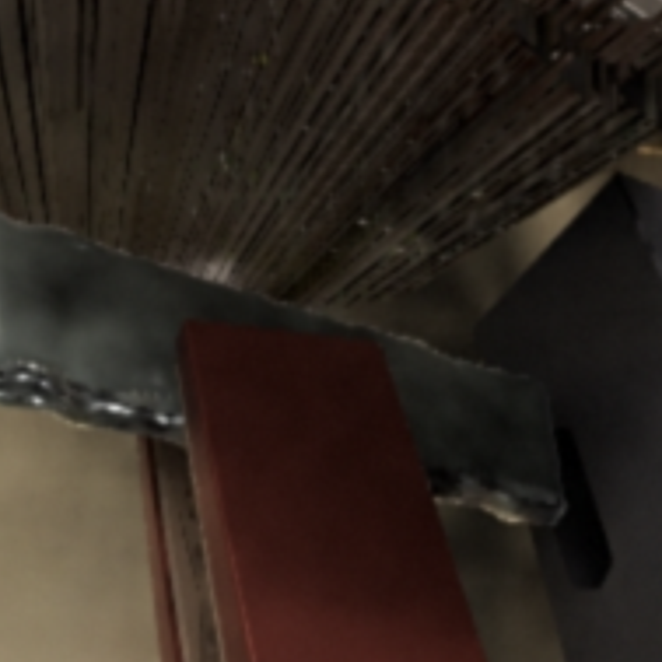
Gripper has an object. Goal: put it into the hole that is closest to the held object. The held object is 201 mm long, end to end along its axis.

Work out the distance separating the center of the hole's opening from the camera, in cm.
12.7 cm

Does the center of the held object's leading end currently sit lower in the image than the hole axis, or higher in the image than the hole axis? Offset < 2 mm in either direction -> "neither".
higher

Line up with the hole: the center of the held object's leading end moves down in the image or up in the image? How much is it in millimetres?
7.0 mm down

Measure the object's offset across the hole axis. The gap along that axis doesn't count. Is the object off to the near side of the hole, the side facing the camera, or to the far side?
far

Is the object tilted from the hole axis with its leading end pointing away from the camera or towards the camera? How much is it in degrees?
6° towards

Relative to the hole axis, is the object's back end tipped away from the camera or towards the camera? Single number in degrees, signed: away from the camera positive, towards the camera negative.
6

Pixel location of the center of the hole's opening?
(570, 509)

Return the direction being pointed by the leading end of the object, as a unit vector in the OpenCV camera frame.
[0.91, 0.25, 0.34]

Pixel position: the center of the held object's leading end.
(549, 454)

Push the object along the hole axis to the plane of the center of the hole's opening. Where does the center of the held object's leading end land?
(570, 456)

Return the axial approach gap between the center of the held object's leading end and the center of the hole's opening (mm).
3.7

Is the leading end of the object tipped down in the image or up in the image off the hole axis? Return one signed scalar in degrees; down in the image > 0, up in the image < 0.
8

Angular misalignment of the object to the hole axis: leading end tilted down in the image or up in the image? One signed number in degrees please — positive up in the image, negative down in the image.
-8
